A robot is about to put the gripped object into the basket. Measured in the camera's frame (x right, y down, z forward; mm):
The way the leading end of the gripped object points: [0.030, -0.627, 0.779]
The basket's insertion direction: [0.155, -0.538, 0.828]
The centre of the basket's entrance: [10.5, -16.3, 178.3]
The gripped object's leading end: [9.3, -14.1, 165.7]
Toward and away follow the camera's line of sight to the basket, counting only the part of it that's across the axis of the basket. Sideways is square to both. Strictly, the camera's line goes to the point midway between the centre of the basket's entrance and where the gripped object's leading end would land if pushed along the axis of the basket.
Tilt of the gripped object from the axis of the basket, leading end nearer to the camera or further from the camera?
Nearer
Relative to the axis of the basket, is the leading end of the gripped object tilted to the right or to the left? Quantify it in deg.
Left, 8 degrees
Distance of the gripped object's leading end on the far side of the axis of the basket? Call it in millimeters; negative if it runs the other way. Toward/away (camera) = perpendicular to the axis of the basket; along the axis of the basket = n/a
-5.0
